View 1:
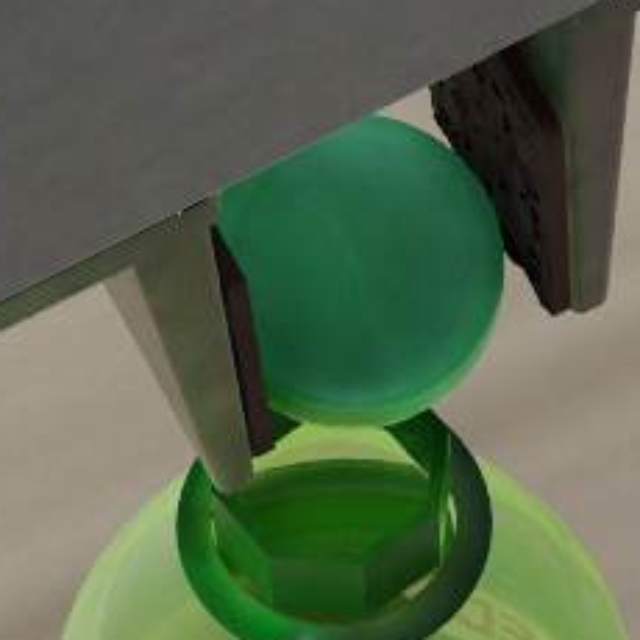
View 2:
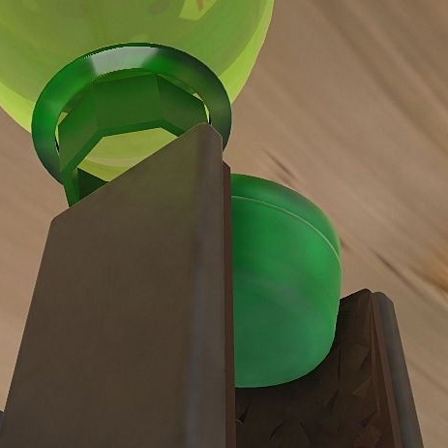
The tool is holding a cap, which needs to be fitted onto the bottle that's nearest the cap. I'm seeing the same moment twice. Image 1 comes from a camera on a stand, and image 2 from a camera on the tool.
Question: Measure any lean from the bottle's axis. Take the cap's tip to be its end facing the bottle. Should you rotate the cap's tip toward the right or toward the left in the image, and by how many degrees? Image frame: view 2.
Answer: Toward the left, 19°
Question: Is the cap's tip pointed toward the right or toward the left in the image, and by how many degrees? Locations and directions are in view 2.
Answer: Toward the right, 19°
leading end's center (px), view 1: [349, 286]
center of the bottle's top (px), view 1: [331, 459]
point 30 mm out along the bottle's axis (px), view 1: [322, 312]
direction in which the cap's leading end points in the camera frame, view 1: [-0.03, 0.16, 0.99]
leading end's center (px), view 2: [236, 243]
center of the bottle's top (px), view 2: [141, 184]
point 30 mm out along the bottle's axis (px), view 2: [165, 340]
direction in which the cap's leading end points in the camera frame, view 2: [0.17, -0.76, 0.63]
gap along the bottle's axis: 0.015 m
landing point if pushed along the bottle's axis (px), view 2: [219, 175]
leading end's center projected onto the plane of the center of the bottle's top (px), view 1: [352, 357]
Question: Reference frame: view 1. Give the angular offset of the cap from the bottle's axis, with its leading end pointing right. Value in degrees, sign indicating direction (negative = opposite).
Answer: -2
